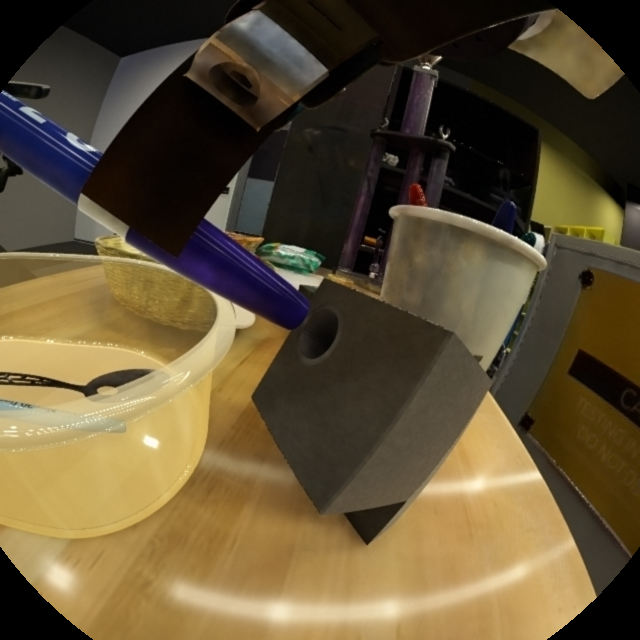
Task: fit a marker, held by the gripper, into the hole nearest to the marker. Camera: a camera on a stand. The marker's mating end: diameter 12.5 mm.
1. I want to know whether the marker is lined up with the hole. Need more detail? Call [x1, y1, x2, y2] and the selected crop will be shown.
[130, 170, 430, 470]
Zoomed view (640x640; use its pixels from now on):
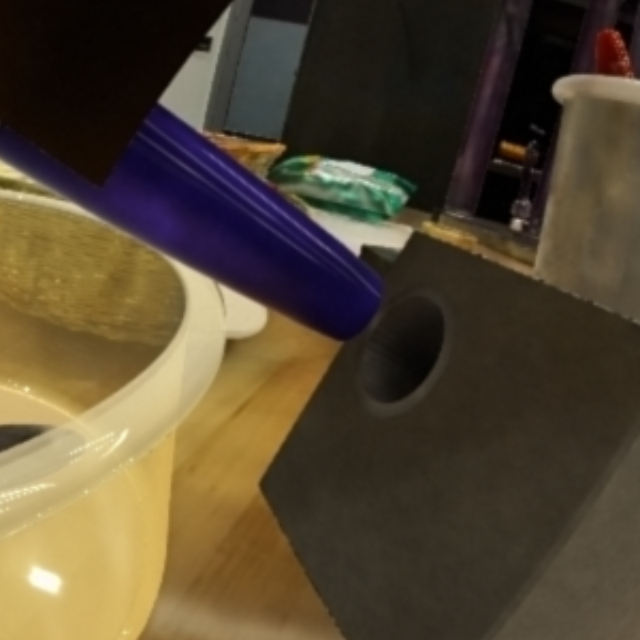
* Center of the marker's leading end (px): (354, 305)
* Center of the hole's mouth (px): (400, 348)
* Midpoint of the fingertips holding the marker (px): (12, 100)
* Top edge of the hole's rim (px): (429, 297)
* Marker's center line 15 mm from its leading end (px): (255, 242)
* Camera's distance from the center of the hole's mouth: 7.8 cm
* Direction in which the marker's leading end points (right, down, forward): [0.66, 0.44, 0.61]
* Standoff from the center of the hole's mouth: 12 mm
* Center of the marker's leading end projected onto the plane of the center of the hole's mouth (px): (419, 343)
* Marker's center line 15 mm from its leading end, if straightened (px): (251, 246)

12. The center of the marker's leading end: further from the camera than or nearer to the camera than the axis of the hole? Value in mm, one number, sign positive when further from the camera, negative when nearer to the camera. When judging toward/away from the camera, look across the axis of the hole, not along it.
-3

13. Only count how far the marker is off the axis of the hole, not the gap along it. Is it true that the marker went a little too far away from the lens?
No

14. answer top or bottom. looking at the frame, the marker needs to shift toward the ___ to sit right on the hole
bottom

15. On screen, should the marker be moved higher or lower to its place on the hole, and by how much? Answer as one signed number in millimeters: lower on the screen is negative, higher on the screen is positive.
-2 mm

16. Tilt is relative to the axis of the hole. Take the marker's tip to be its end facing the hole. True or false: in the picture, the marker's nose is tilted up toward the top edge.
False
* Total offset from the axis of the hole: 4 mm
